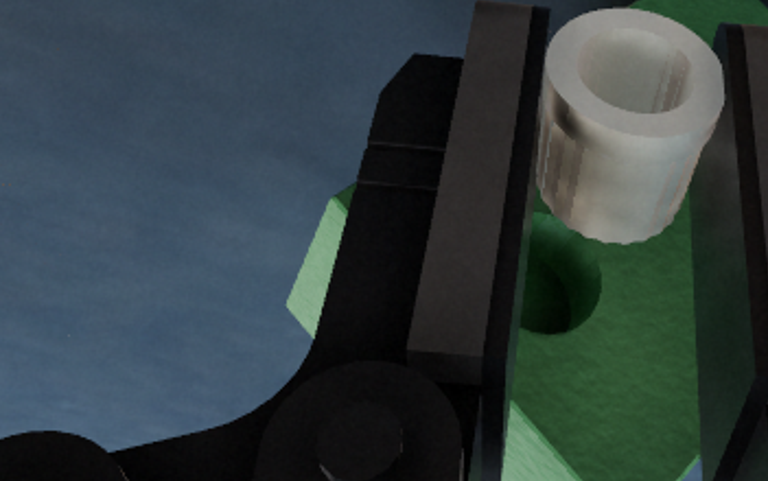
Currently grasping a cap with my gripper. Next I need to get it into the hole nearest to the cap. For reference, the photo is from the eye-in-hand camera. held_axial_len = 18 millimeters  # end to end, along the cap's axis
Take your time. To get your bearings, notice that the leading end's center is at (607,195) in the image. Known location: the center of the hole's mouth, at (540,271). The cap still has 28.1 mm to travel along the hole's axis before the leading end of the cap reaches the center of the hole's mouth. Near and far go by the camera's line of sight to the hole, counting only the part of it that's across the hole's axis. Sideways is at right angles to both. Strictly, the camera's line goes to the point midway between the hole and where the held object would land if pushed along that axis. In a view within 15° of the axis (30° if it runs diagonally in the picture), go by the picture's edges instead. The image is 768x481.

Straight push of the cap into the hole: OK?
Not yet. Swing the cap's tail end 16° to the right, pivoting on its leading end. Move the cap 5 mm away from the viewer. Then slide it straight in.
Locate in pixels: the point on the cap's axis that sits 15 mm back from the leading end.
(634,91)
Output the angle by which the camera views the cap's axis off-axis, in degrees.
39°
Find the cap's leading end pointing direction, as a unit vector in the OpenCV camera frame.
[-0.17, 0.68, 0.71]
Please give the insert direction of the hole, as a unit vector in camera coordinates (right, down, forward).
[-0.40, 0.53, 0.75]
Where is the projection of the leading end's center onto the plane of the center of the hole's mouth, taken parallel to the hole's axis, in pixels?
(516,302)
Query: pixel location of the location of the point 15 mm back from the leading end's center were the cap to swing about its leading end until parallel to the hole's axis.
(673,117)
